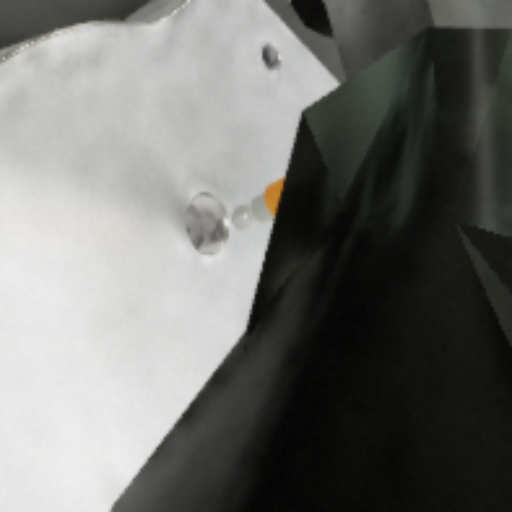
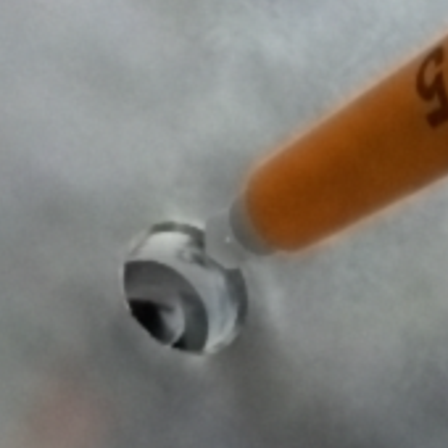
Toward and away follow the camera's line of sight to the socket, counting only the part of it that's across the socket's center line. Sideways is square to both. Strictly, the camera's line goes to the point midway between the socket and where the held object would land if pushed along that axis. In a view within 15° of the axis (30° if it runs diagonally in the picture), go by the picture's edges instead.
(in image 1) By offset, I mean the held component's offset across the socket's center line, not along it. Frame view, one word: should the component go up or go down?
up
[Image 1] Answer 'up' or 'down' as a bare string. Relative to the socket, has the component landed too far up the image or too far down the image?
down
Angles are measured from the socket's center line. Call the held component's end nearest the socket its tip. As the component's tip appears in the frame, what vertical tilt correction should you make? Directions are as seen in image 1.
Tip tilted up
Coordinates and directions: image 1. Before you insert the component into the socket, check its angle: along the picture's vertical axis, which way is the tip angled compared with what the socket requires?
Down
